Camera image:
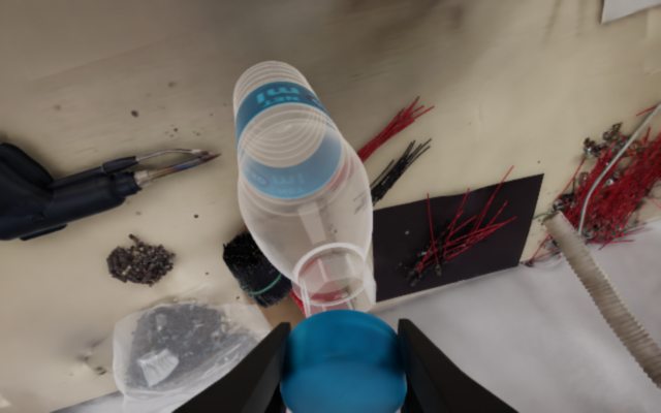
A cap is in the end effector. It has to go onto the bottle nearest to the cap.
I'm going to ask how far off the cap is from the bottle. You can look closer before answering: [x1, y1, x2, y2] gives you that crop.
[190, 153, 450, 413]
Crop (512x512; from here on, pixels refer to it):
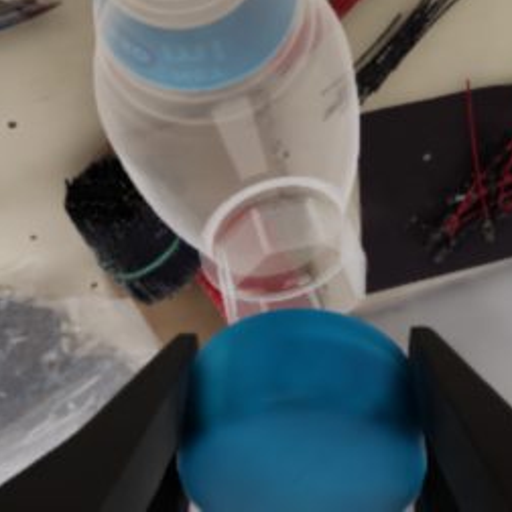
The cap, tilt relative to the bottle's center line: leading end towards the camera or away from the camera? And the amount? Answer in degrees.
Away, 8°
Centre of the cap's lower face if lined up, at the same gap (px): [337, 410]
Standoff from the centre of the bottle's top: 23 mm
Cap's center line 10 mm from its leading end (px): [301, 451]
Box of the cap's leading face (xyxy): [188, 305, 414, 459]
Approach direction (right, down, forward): [-0.23, -0.55, 0.80]
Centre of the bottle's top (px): [297, 293]
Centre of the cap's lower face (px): [300, 388]
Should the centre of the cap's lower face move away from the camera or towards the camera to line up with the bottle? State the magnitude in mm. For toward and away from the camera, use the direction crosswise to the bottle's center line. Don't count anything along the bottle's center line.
Away, 9 mm
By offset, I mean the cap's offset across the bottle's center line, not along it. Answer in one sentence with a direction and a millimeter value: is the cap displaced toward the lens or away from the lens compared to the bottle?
It is displaced 9 mm toward the lens.
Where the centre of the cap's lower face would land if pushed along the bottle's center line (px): [264, 270]
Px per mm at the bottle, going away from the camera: 3.7
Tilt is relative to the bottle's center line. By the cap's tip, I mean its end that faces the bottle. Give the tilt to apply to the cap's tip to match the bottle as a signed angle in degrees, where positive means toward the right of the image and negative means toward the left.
-13°
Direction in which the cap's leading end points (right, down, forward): [0.02, -0.50, 0.87]
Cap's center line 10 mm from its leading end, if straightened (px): [320, 453]
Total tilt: 15°
